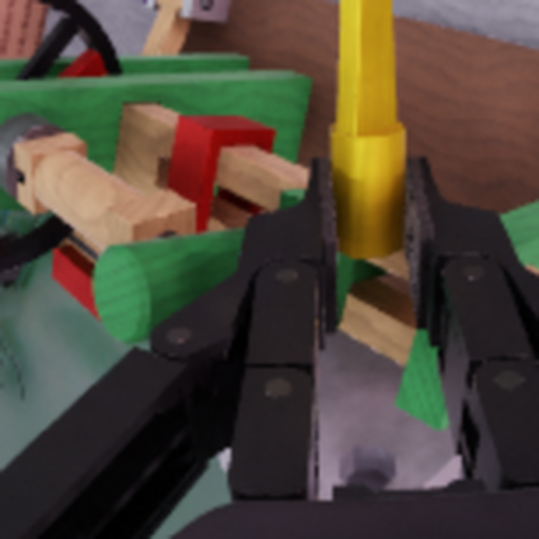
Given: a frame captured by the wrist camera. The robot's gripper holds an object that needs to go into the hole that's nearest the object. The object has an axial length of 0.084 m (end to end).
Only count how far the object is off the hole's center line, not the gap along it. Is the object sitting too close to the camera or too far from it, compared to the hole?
Too far
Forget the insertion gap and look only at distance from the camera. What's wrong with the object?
Too far from the camera.
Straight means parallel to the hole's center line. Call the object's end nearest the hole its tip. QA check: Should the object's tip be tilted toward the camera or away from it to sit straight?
The tip should be tilted 11° away from the camera.
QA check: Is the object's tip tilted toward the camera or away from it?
The tip is tilted 11° toward the camera.
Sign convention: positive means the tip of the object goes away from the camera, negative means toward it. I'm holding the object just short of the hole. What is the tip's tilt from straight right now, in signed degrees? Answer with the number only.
-11
